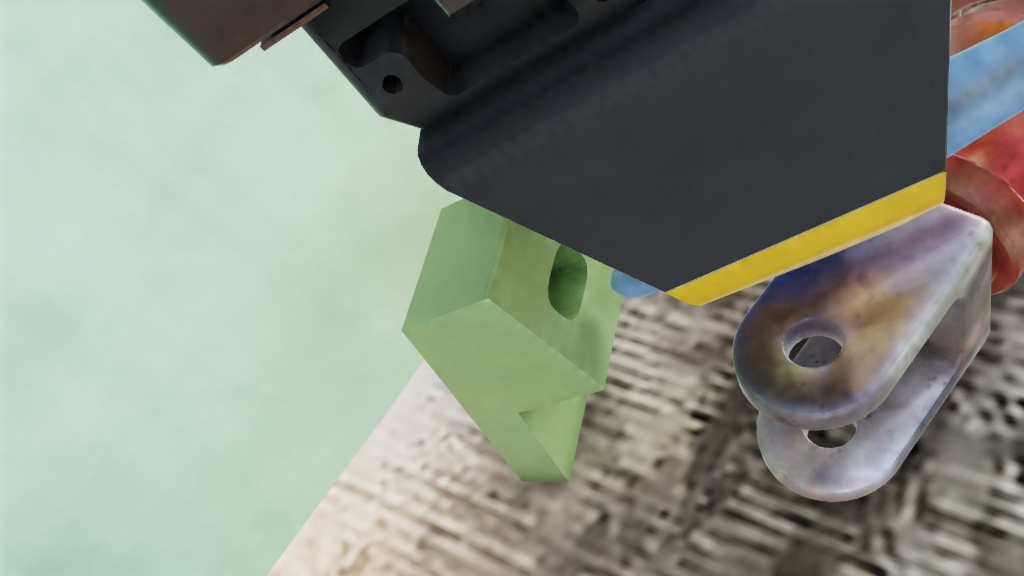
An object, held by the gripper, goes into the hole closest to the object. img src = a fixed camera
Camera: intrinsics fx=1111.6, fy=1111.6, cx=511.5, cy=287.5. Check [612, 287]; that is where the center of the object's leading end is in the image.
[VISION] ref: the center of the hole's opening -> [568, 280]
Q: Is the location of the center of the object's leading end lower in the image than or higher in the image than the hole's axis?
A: lower

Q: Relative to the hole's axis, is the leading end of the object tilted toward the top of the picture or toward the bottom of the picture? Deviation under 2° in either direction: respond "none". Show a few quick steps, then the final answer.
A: Leading end at [612, 287]
50 mm back along its center line: [881, 141]
If it were straight, that would be at [882, 194]
The difference has a component of 50.8 px toward the top of the picture
At about 6.84 px/mm, that's 50.8 / 6.84 = 7.4 mm
Its back end leans asin(7.4 / 50) = 9° that way, so its leading end points toward the bottom of the picture
So: down

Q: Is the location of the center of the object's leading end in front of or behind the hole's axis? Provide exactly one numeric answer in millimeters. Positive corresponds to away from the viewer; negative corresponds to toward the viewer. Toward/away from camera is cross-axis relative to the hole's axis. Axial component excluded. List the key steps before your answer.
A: Leading end at [612, 287], hole at [568, 280]
Gap along the axis ≈ 4.5 mm
Pushed straight in, it lands at [593, 294]
Its miss has a component of 19.0 px away from the viewer
Scale that way ≈ 3.57 px/mm
Offset = 19.0 / 3.57 = 5.3 mm
So: 5.3

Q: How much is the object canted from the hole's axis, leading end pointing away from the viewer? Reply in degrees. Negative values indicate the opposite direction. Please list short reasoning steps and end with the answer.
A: If it were straight, the object would be seen about 54° from end-on
It's seen about 67° from end-on
Its back end leans 67 - 54 = 13° away from the viewer, so its leading end points toward the viewer
So: -13

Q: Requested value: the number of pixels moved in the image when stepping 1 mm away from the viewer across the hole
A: 3.6

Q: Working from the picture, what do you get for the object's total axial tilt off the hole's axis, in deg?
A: 15
